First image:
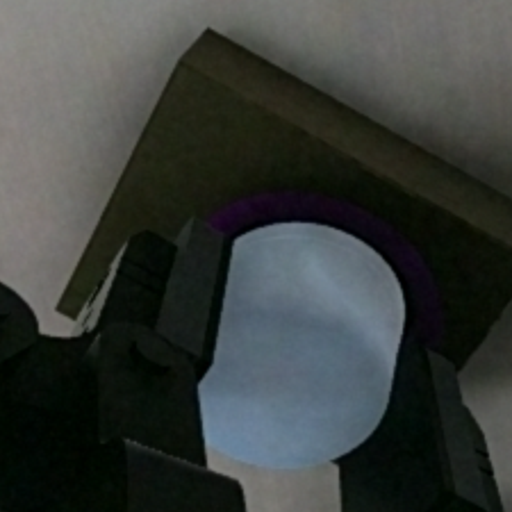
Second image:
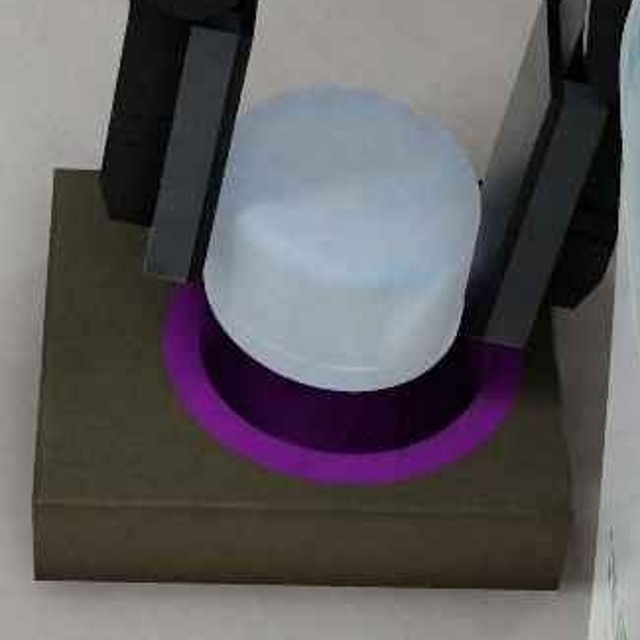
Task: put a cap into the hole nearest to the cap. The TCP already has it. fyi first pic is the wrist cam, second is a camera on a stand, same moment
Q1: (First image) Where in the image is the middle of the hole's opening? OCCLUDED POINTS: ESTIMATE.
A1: (307, 311)
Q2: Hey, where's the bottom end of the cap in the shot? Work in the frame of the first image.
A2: (301, 307)
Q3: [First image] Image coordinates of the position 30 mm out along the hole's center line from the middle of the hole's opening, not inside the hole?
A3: (262, 430)
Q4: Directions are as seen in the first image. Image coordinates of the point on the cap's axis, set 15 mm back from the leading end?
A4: (291, 371)
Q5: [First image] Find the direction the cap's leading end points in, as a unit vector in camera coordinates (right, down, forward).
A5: [0.06, -0.46, 0.89]
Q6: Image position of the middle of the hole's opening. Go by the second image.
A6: (344, 340)
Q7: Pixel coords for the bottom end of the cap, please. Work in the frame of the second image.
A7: (332, 288)
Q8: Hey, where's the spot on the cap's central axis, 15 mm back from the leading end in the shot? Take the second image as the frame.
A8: (358, 206)
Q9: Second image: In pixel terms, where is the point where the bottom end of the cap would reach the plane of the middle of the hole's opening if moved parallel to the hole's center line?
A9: (329, 316)
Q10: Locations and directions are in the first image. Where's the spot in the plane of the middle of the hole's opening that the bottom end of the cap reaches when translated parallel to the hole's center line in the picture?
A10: (308, 289)
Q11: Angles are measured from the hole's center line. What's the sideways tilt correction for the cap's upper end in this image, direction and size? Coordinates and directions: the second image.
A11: Left, 7.9°
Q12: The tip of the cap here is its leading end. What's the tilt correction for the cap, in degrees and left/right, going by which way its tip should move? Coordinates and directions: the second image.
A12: 7.9° right
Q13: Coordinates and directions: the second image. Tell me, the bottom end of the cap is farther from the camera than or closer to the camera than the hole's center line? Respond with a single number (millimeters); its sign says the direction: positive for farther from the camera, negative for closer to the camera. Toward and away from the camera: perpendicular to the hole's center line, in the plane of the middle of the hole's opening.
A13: 4
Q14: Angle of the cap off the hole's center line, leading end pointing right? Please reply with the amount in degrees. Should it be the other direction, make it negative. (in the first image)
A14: -7.6
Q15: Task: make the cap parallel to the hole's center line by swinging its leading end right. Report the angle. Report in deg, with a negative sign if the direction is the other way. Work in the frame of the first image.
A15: 7.6
